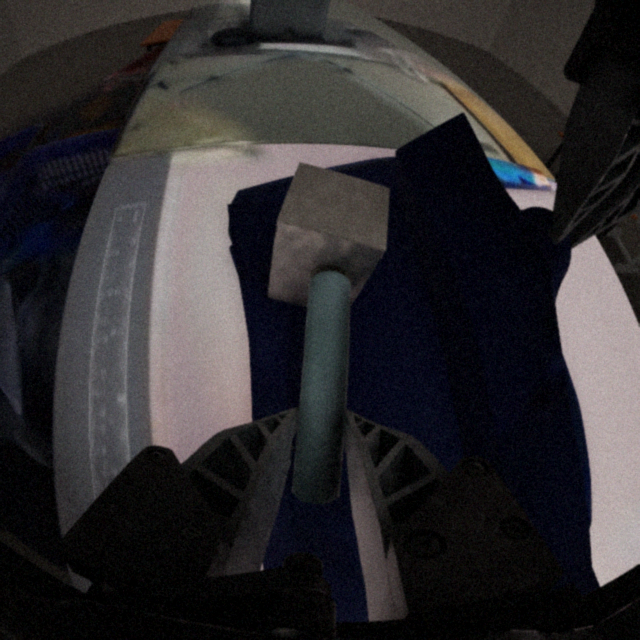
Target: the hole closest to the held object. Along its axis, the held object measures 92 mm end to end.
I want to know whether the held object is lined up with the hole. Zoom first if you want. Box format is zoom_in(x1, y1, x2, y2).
zoom_in(200, 230, 410, 440)
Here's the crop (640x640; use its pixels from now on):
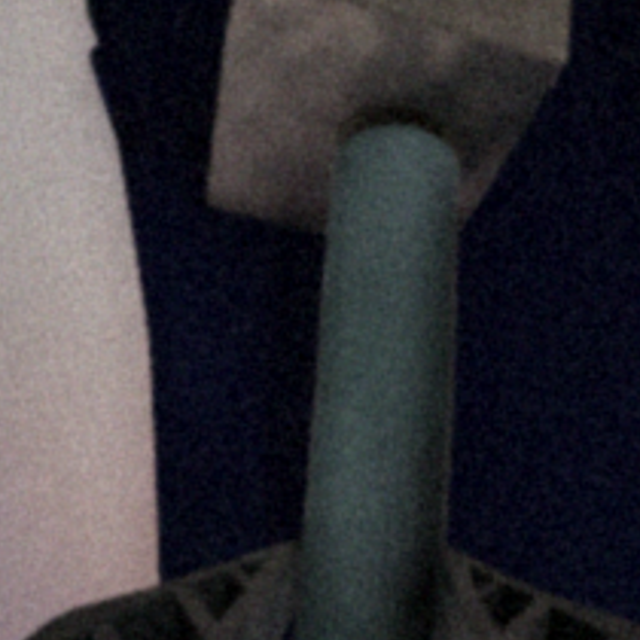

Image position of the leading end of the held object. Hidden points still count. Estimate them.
(397, 143)

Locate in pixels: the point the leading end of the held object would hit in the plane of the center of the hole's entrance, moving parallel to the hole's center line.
(398, 135)

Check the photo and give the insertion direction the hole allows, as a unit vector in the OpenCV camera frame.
[0.18, -0.88, 0.45]

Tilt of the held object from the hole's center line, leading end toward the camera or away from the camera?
toward

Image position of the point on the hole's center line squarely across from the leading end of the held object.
(397, 151)

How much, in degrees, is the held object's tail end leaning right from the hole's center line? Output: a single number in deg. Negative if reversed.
+7

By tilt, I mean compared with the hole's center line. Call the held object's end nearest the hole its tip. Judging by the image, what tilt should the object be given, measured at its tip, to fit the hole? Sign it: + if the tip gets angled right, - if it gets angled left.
7°

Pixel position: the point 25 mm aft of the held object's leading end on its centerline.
(387, 309)

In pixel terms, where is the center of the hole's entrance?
(398, 144)
